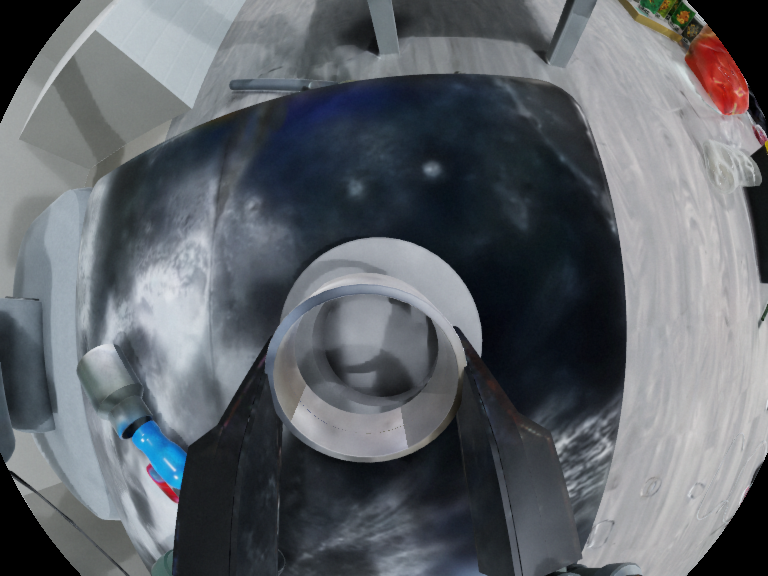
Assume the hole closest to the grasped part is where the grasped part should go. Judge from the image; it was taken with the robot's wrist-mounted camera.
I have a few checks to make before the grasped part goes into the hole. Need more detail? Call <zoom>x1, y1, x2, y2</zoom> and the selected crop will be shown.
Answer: <zoom>240, 250, 500, 510</zoom>
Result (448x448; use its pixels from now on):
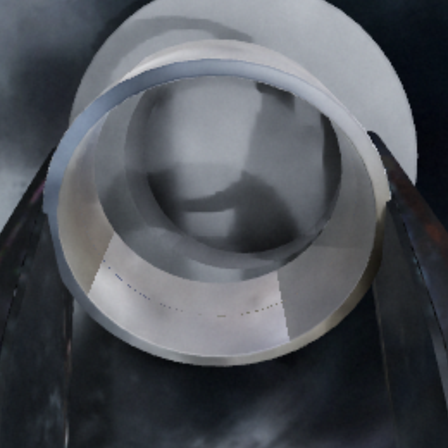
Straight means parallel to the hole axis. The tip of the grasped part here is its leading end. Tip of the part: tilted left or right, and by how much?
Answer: Left by 11°
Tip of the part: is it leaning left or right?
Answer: Left.
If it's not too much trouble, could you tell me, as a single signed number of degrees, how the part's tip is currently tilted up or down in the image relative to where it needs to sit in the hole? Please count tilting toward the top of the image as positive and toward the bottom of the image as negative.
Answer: +13°
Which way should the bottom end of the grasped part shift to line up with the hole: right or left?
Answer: Left
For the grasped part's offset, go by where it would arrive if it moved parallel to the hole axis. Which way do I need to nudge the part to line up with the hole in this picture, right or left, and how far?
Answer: Left, 1.8 mm
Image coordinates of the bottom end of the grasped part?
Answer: (217, 178)
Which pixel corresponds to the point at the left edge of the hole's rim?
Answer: (124, 157)
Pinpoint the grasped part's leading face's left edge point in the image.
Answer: (82, 180)
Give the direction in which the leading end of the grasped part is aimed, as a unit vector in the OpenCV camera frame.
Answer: [-0.05, -0.16, 0.99]
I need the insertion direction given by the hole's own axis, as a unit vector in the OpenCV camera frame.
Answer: [0.14, 0.08, 0.99]
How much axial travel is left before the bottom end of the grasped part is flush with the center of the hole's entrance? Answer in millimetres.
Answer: Hard to tell when looking along the axis: roughly 14 to 25 mm. A look from the side would settle it.
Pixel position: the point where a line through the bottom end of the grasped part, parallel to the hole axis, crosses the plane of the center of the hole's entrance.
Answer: (239, 162)
